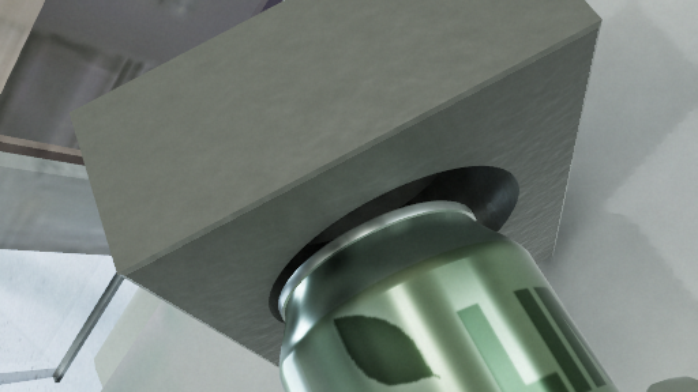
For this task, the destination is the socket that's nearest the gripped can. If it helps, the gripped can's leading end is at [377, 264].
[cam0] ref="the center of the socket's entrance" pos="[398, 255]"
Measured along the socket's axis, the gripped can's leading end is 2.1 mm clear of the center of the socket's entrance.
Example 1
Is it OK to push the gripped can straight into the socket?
No. Shift the gripped can 5.7 mm right and 6.1 mm to the far side. Then guide it straight in.
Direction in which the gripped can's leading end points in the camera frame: [-0.41, -0.78, 0.46]
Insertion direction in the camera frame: [-0.41, -0.78, 0.47]
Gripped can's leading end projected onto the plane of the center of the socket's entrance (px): [373, 257]
